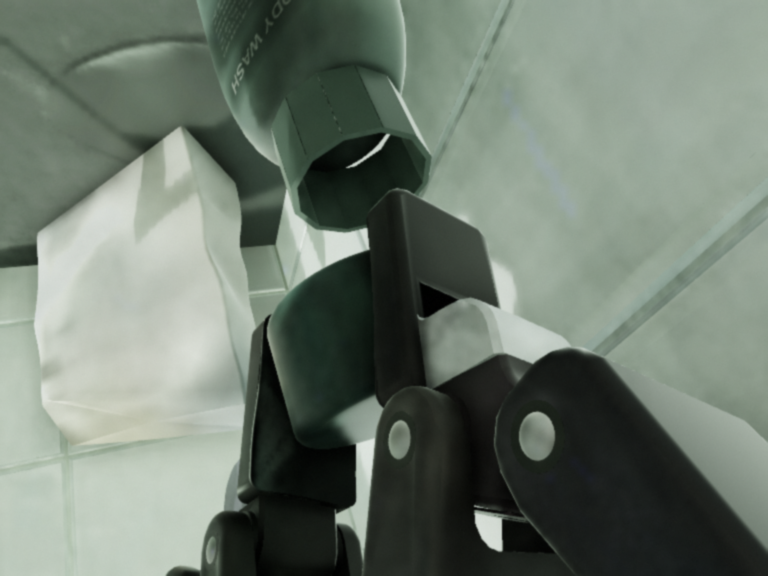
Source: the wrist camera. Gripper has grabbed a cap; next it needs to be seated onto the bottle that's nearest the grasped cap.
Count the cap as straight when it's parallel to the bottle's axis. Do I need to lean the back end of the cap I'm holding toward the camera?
Yes.
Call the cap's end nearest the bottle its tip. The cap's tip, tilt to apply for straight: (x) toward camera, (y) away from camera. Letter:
y
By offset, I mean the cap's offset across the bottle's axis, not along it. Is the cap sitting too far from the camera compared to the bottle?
No
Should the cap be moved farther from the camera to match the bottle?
Yes
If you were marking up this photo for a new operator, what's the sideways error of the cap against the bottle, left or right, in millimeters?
Left, 9.1 mm
